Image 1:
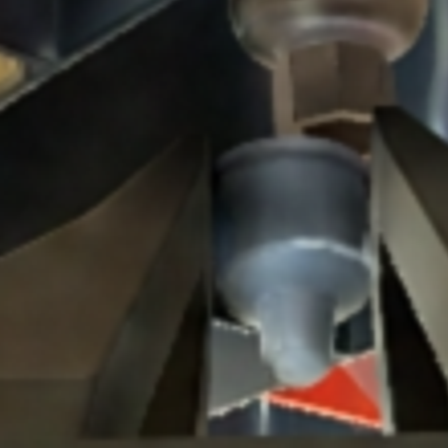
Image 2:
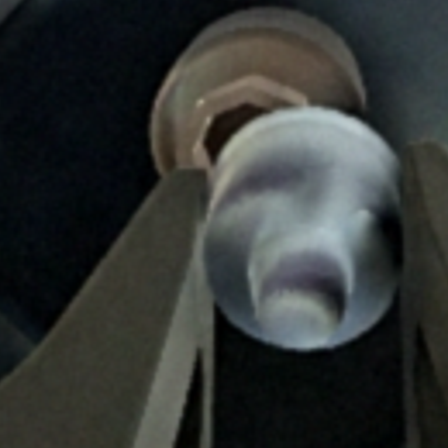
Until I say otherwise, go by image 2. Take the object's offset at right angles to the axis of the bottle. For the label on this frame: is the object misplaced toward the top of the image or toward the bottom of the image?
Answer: Bottom
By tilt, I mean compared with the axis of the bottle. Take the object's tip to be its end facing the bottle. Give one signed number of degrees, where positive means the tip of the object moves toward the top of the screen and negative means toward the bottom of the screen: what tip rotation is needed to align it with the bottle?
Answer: -10
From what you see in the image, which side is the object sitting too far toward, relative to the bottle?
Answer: The right
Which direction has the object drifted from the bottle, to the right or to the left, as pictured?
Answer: It has drifted to the right.
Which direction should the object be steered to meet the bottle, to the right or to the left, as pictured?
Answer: It should be steered to the left.
